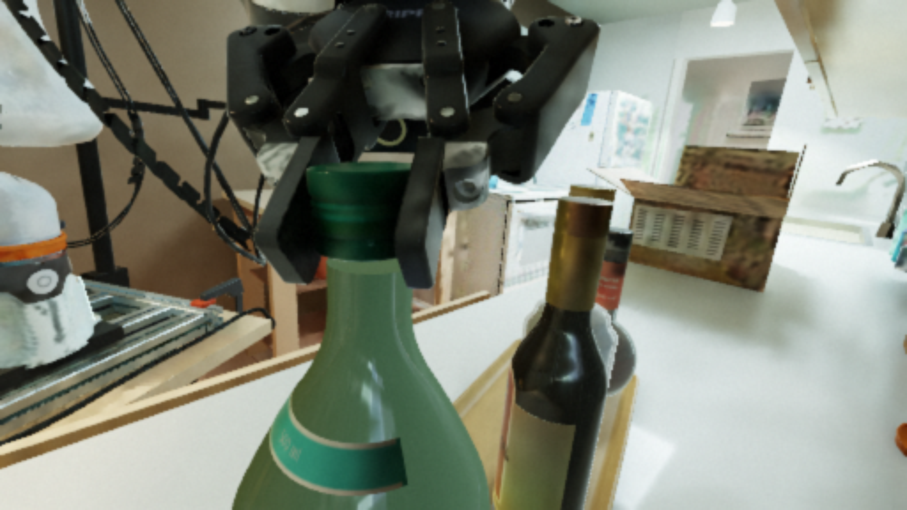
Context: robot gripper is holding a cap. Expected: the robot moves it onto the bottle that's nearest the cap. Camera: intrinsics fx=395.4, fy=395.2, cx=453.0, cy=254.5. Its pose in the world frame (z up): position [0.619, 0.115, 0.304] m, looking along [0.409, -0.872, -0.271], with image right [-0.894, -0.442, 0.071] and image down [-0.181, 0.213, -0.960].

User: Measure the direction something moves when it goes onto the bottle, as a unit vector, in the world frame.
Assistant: [0.00, 0.00, -1.00]
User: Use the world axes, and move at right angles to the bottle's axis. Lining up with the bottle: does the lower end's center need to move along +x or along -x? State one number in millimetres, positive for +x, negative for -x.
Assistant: 0.1
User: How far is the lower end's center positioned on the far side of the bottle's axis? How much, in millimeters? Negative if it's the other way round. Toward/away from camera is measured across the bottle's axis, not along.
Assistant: -0.3
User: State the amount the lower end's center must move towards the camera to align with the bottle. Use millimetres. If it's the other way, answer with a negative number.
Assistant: -0.3
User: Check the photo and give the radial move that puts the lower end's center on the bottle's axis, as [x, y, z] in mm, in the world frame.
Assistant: [0.1, -0.3, 0.0]
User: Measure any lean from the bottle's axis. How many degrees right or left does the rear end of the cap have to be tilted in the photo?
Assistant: 4.4° right.
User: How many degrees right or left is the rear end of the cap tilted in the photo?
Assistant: 4.4° left.
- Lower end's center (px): (370, 246)
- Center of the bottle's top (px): (371, 260)
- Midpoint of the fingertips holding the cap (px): (345, 269)
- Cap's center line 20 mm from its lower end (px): (366, 177)
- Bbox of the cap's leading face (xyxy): [314, 233, 424, 263]
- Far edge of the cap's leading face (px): (371, 233)
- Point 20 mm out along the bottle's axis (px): (372, 193)
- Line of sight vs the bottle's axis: 73.0 deg
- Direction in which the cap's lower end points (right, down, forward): [0.00, 0.95, 0.30]
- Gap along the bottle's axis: 4.4 mm
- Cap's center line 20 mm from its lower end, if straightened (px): (371, 177)
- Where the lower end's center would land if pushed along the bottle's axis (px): (370, 260)
